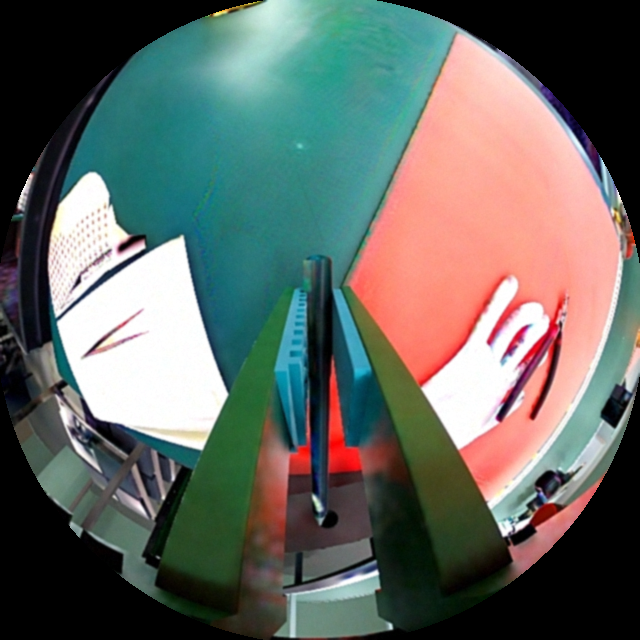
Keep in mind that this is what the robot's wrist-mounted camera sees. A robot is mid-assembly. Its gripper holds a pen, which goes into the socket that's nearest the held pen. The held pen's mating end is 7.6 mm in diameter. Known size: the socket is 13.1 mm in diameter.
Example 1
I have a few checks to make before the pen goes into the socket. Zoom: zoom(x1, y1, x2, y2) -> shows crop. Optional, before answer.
zoom(260, 480, 360, 580)
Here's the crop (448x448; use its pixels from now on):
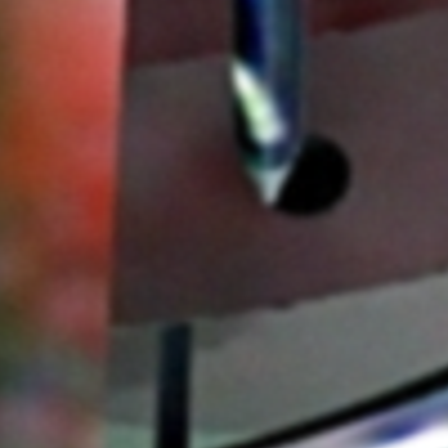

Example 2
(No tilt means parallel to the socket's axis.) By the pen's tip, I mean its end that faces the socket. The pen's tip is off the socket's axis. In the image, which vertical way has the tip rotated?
Down

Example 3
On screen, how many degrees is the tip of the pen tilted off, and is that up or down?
25°, down

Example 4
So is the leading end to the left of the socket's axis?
Yes

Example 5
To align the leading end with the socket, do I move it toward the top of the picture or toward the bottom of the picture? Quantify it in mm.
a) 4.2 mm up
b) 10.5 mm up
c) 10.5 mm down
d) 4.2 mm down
a

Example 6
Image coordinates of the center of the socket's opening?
[302, 173]

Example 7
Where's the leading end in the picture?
[269, 199]

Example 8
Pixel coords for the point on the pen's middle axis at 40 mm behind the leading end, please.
[267, 28]

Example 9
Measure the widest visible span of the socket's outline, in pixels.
96 px

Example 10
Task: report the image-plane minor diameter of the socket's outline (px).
82 px

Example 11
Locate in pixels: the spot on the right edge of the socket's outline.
[350, 172]

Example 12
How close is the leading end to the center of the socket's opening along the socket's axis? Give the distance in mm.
Unclear when looking along the axis: roughly 0 to 15 mm. A side view would help.

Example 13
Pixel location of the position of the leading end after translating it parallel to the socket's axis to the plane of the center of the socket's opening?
[269, 201]
